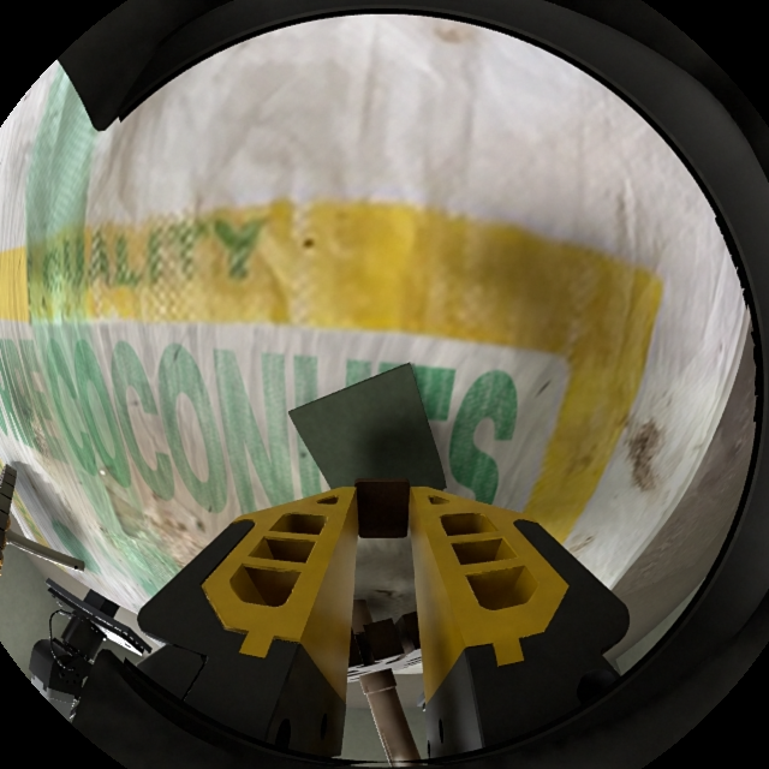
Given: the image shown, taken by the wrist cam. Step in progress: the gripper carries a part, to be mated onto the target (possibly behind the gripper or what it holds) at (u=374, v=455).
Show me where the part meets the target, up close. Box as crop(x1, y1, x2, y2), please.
crop(240, 320, 510, 590)
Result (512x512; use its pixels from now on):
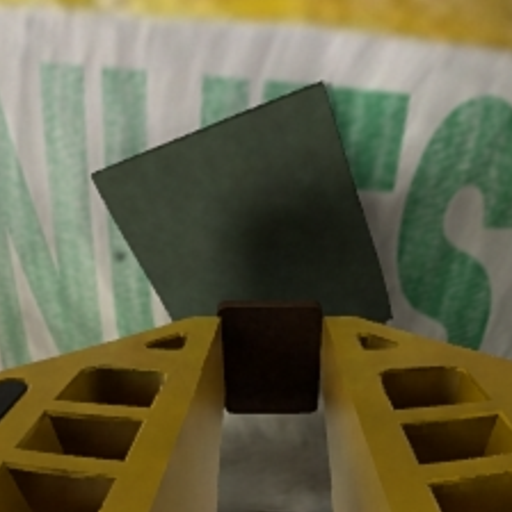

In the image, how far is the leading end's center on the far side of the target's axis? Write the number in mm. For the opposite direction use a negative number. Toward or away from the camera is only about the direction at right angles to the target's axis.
1.9

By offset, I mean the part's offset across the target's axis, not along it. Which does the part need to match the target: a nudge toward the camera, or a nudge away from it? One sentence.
It needs a nudge toward the camera.

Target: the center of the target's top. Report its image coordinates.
[256, 258]

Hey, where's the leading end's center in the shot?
[270, 357]

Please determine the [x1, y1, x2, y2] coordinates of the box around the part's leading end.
[216, 298, 321, 406]

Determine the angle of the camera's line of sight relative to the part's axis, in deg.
42 deg

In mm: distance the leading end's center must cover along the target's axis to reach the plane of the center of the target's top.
26.0 mm

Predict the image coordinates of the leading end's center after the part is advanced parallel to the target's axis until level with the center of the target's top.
[271, 266]

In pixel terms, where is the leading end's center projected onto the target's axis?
[252, 348]
